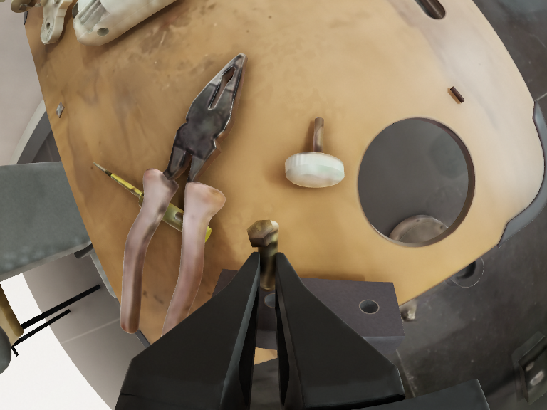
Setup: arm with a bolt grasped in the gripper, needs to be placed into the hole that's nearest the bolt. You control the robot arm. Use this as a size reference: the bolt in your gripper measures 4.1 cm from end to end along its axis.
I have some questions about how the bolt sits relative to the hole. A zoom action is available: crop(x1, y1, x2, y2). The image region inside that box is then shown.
crop(250, 220, 360, 330)
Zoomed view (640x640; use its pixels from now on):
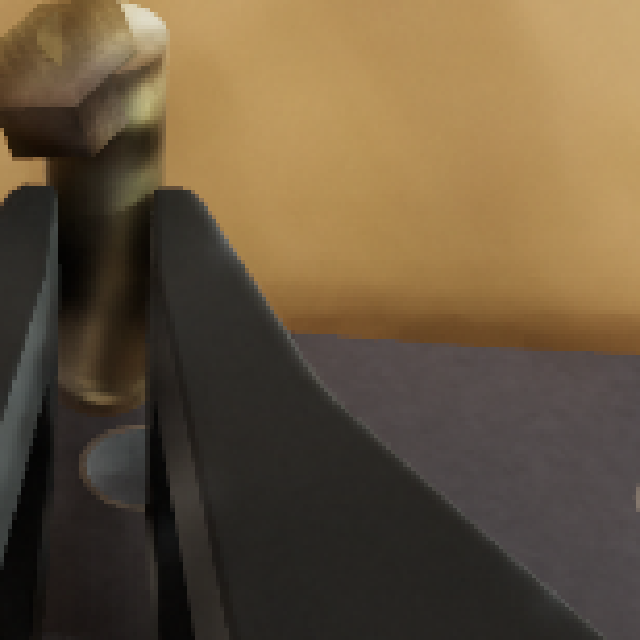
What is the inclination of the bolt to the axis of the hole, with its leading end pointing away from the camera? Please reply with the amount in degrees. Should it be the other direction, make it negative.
4
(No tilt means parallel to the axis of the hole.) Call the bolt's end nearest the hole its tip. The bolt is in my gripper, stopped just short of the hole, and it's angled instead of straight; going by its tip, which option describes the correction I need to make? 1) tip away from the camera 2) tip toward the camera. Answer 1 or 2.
2
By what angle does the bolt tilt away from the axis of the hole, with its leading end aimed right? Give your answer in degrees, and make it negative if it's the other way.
0
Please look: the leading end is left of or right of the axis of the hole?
Left
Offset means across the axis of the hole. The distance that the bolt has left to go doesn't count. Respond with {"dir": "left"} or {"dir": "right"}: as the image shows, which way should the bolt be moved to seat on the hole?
{"dir": "right"}
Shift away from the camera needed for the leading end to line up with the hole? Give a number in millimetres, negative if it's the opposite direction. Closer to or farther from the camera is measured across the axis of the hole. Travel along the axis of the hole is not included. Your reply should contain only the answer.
-1.9
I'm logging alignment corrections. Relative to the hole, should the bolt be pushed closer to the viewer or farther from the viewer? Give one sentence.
It should be pushed closer to the viewer.
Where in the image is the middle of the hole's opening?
[143, 466]
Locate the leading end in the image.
[101, 388]
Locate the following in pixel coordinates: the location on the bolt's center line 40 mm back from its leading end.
[93, 35]
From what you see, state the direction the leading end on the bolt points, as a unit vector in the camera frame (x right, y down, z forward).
[0.00, 0.81, 0.59]
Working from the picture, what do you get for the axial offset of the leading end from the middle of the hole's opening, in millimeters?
8.7 mm
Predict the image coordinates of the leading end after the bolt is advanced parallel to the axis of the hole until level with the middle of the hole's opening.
[102, 450]
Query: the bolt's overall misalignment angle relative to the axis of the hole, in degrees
4°
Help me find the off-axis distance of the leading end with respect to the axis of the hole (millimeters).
4.0 mm
